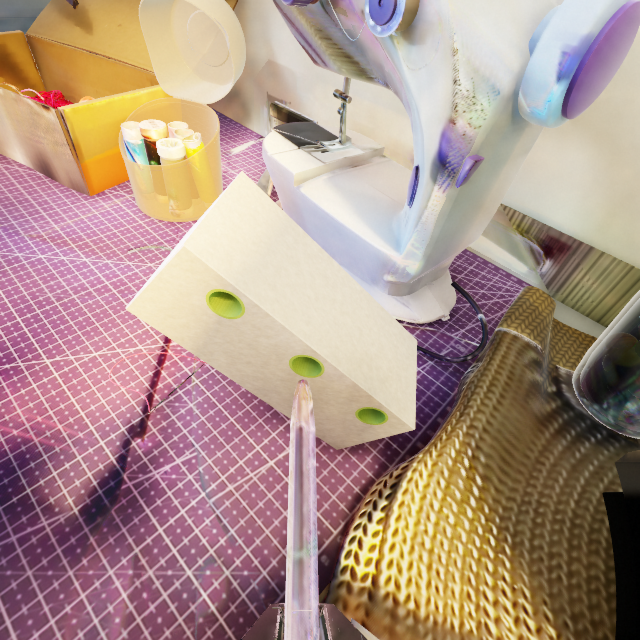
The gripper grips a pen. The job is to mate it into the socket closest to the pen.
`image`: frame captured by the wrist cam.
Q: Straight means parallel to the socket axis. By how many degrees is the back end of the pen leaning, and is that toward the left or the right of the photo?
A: 13°, toward the right.
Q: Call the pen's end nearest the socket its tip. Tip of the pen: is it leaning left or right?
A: Left.
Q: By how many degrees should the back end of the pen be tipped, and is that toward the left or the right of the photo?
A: 13°, toward the left.
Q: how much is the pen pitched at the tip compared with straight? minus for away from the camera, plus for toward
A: +2°
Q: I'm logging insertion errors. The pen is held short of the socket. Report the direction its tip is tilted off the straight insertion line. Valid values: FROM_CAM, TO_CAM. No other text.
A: TO_CAM
